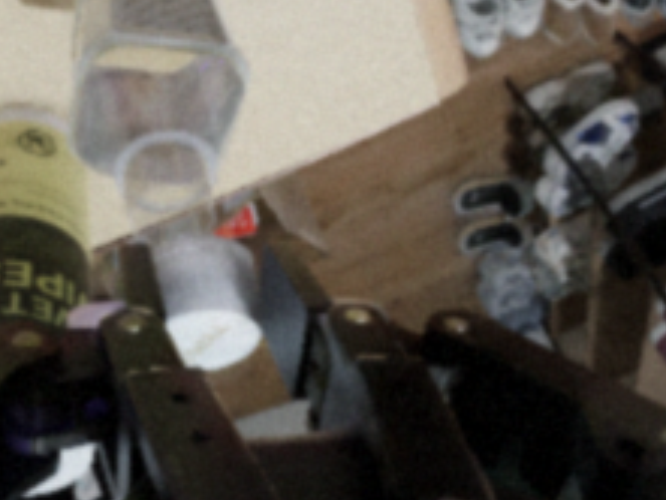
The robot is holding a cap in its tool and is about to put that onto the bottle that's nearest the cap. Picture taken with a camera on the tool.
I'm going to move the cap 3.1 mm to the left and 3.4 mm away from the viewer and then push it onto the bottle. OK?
No. Swing the cap's tail end 7° toward the viewer, pivoting on its leading end. Then make that move, and push it straight on.
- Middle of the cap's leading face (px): (191, 272)
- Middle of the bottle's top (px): (172, 217)
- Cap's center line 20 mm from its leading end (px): (201, 338)
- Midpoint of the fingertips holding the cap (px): (201, 280)
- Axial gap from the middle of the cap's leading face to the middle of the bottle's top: 25.7 mm
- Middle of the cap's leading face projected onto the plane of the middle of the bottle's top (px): (181, 207)
